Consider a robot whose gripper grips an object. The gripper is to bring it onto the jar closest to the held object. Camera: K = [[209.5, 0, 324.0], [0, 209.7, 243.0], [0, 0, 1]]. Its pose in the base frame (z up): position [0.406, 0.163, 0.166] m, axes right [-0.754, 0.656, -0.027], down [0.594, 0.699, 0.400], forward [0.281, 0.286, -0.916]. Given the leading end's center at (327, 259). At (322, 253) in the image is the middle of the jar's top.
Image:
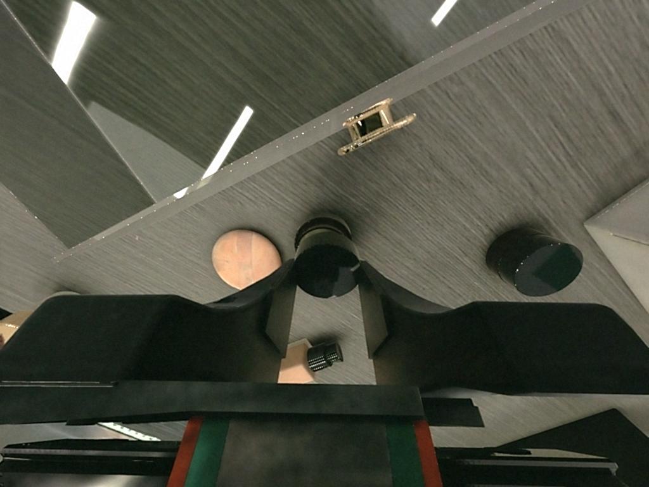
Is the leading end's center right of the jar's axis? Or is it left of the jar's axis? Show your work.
Leading end at (327, 259), jar at (322, 253)
Gap along the axis ≈ 4.6 mm
Pushed straight on, it lands at (327, 256)
Its miss has a component of 4.6 px right
Scale that way ≈ 1.38 px/mm
Offset = 4.6 / 1.38 = 3.3 mm
Answer: right
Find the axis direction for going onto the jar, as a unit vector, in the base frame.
[0.00, 0.00, -1.00]
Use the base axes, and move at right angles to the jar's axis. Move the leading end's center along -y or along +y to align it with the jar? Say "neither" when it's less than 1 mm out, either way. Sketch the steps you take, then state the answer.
Move right ≈ -3.4 mm, along [-0.72, 0.69, 0.00]
Move farther from the camera ≈ -2.7 mm, along [0.69, 0.72, 0.00]
y: -3.4 × 0.69 + -2.7 × 0.72 = -4.3 mm
Answer: -y
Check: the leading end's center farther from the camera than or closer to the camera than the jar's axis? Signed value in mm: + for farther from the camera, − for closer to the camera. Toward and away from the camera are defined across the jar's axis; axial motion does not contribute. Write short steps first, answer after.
Leading end at (327, 259), jar at (322, 253)
Gap along the axis ≈ 4.6 mm
Pushed straight on, it lands at (327, 256)
Its miss has a component of 3.4 px farther from the camera
Scale that way ≈ 1.23 px/mm
Offset = 3.4 / 1.23 = 2.8 mm
Answer: 2.8
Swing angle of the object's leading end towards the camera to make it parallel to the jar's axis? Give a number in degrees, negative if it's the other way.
-7
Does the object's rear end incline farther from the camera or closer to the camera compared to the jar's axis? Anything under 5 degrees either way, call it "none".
farther
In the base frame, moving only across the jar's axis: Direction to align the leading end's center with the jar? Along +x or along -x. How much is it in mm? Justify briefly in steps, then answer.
Move right ≈ -3.4 mm, along [-0.72, 0.69, 0.00]
Move farther from the camera ≈ -2.7 mm, along [0.69, 0.72, 0.00]
x: -3.4 × -0.72 + -2.7 × 0.69 = 0.6 mm
Answer: 0.6 mm +x
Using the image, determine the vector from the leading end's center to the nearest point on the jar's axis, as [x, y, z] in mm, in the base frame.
[0.5, -4.3, 0.0]
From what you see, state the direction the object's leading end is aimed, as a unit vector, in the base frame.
[-0.08, -0.11, -0.99]
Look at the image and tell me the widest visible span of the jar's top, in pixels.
55
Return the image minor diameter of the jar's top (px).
49
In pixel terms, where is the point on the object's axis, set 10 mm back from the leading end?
(327, 268)
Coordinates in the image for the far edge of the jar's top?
(321, 276)
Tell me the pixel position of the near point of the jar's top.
(324, 226)
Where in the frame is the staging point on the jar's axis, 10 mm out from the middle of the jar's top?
(322, 259)
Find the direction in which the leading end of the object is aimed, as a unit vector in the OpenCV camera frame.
[0.02, -0.52, 0.86]
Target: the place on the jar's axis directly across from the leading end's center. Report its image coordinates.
(322, 255)
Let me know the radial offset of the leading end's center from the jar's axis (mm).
4.3
